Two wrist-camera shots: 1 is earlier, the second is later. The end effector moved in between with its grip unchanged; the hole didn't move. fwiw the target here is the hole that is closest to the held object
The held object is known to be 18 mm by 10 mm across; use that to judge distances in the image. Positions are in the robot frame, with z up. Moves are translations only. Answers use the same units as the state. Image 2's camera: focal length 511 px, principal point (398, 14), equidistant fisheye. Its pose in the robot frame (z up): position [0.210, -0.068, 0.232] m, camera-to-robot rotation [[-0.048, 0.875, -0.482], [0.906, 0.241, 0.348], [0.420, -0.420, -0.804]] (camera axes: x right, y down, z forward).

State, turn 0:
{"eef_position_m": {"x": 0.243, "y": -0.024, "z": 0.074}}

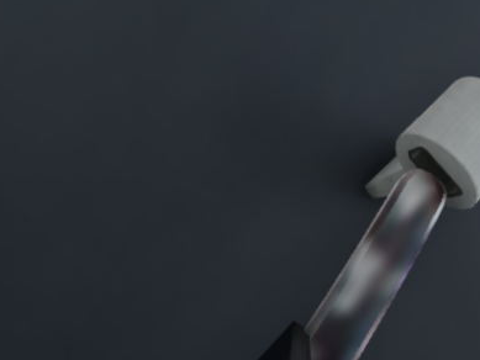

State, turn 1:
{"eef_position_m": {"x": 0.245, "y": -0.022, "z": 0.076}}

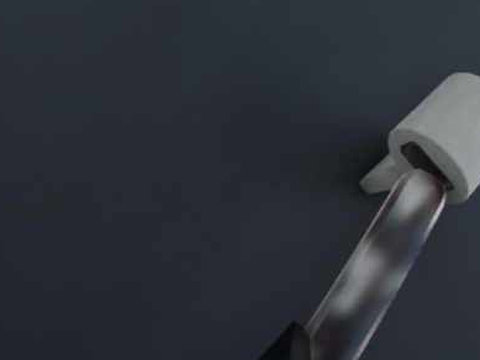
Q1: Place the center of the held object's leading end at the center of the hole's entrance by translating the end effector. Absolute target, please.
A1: {"x": 0.242, "y": -0.024, "z": 0.077}
